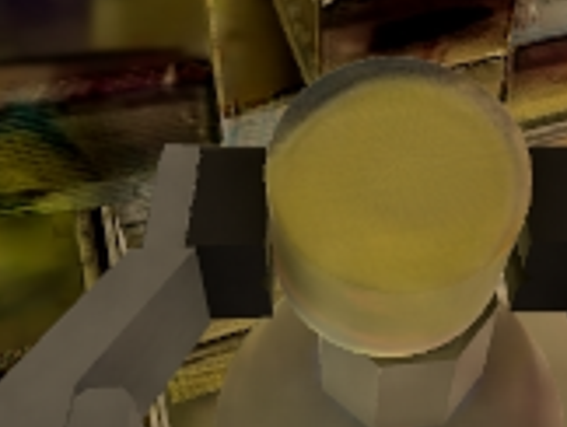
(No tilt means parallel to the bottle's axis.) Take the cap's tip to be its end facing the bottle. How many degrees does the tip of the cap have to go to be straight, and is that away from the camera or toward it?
10°, toward the camera
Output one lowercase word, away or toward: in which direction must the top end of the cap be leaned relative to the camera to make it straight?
away
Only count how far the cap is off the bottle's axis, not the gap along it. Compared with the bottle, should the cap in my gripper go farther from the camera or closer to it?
It should go closer to the camera.
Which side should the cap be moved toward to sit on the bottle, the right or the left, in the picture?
right
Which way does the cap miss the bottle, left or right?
left
